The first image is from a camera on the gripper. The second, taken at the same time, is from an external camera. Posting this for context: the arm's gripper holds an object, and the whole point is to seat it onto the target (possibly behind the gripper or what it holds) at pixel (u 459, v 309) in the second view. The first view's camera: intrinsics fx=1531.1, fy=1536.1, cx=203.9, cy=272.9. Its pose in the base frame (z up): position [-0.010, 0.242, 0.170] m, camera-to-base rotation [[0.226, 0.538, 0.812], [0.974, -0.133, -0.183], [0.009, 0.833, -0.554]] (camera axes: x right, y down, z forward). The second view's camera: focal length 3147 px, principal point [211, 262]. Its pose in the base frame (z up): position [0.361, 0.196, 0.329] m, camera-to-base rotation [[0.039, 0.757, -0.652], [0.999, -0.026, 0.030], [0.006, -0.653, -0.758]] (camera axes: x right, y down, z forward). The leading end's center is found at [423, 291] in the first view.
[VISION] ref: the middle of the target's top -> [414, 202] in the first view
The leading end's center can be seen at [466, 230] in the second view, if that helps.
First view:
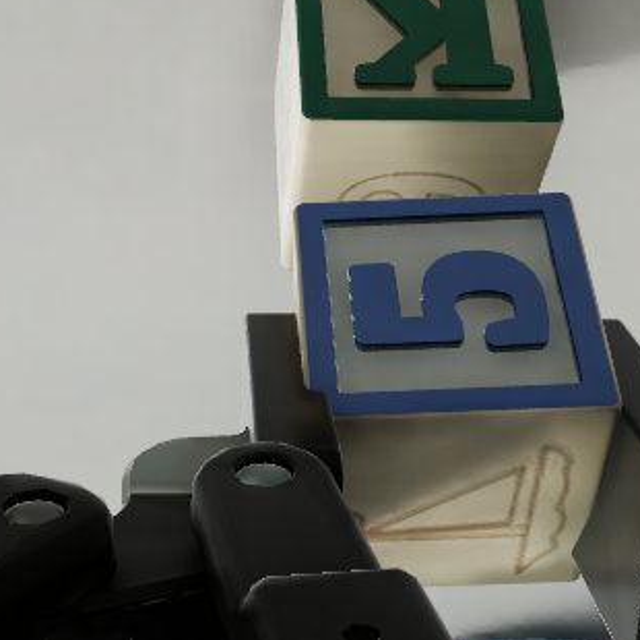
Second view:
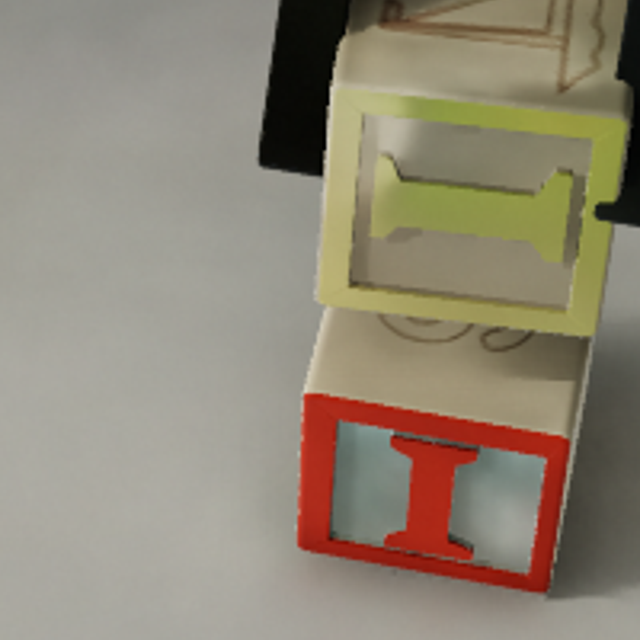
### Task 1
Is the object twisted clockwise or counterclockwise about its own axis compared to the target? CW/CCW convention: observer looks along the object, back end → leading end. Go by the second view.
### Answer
Counterclockwise
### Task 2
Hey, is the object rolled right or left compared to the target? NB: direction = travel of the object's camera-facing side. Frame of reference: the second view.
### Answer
Right
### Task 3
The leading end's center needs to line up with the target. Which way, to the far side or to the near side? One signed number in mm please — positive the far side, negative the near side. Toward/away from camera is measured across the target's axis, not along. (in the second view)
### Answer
-0.3
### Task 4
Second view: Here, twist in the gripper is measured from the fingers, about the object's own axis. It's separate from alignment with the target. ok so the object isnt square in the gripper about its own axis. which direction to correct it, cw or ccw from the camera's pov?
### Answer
cw
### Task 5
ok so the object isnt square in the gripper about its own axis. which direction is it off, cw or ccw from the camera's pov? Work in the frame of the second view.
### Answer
ccw
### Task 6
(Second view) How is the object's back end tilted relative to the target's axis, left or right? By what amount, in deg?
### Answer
1 degree right
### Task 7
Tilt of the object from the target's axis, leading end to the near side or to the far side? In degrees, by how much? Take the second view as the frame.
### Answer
9 degrees to the near side
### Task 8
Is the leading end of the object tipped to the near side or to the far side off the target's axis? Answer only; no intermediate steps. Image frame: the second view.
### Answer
Near side
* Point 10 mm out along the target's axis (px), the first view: [422, 272]
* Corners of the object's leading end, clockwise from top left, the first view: [292, 200], [571, 188], [539, 372], [293, 381]
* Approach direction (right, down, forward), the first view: [-0.01, -0.83, 0.55]
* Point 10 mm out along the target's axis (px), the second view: [466, 249]
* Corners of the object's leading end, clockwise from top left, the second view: [344, 128], [610, 158], [598, 341], [313, 307]
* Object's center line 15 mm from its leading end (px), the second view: [479, 120]
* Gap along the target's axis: 12.8 mm
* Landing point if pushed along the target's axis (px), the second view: [458, 307]
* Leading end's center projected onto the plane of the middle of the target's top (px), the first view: [413, 201]
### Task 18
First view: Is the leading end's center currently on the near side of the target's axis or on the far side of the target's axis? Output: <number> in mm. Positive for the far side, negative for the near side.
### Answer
-0.3
